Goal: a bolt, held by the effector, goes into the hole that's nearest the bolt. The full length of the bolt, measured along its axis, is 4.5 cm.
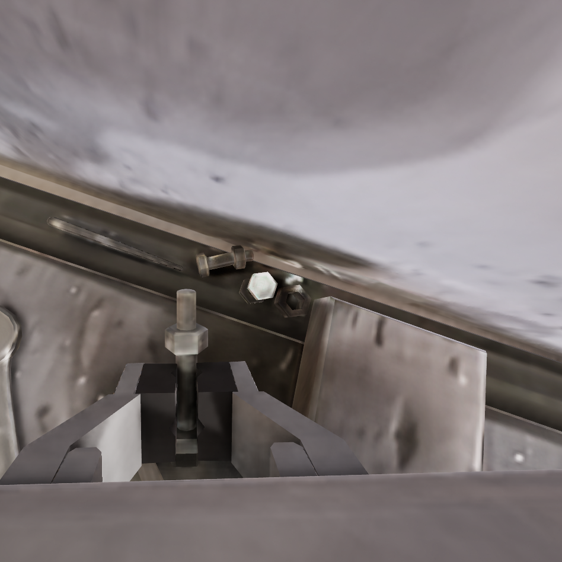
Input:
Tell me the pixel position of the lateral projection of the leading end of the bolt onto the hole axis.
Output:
(185, 440)
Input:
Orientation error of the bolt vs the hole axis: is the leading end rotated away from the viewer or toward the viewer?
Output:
toward
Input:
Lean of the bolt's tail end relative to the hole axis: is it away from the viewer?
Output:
yes
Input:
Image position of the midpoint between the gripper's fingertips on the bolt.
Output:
(186, 382)
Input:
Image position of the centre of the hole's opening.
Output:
(185, 447)
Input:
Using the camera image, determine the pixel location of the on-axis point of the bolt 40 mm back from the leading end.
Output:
(186, 306)
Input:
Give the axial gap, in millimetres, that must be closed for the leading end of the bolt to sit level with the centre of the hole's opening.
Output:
2.6 mm
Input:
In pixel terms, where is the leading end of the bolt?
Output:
(186, 441)
